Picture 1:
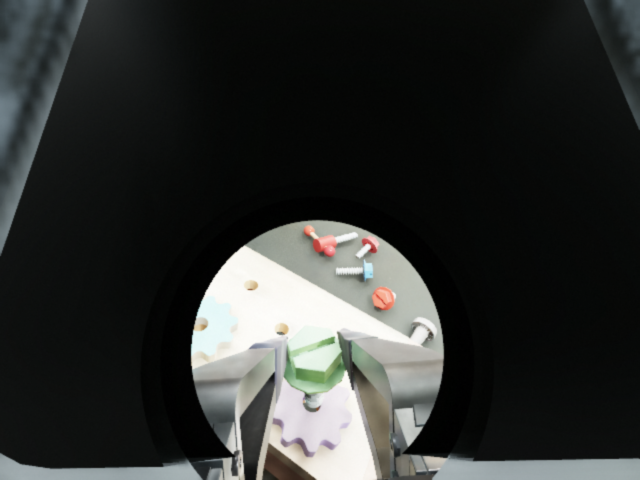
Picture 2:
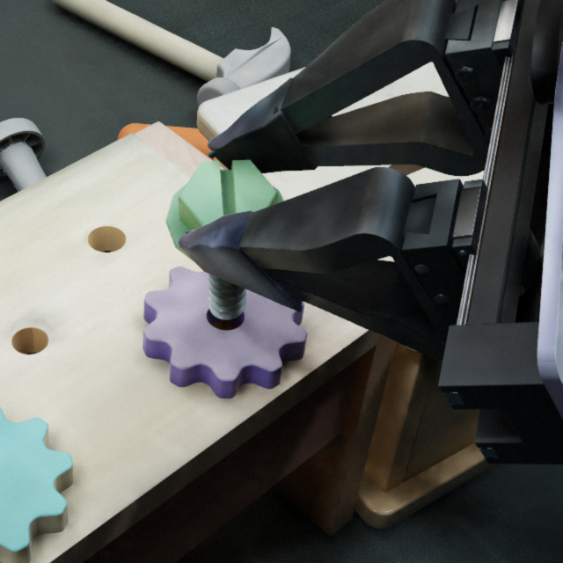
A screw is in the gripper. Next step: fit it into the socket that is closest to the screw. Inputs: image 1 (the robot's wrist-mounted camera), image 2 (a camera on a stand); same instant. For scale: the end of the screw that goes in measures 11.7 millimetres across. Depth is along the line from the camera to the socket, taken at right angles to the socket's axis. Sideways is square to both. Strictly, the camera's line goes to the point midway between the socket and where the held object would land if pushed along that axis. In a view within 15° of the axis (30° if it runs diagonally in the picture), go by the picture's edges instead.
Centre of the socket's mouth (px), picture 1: (312, 401)
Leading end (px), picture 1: (313, 399)
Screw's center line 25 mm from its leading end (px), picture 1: (313, 379)
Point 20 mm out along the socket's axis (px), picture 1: (318, 386)
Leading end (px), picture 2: (226, 308)
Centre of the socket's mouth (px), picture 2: (225, 316)
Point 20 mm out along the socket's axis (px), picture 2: (229, 271)
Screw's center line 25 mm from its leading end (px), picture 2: (226, 263)
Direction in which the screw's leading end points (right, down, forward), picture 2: [-0.04, 0.55, 0.83]
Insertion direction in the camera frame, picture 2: [-0.09, 0.70, 0.71]
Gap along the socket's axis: 3.7 mm
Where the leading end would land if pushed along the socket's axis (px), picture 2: (225, 316)
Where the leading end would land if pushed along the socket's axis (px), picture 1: (312, 401)

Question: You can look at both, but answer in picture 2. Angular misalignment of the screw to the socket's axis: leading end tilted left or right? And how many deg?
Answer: 2.5 degrees right

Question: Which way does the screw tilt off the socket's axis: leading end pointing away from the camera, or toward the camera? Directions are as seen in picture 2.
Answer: Away

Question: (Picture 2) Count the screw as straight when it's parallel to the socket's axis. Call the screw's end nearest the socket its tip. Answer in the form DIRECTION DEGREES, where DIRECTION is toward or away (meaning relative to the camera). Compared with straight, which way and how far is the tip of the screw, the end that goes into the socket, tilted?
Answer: away 11.1

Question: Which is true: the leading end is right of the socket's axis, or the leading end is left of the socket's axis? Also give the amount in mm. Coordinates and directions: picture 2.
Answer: 0.0 mm
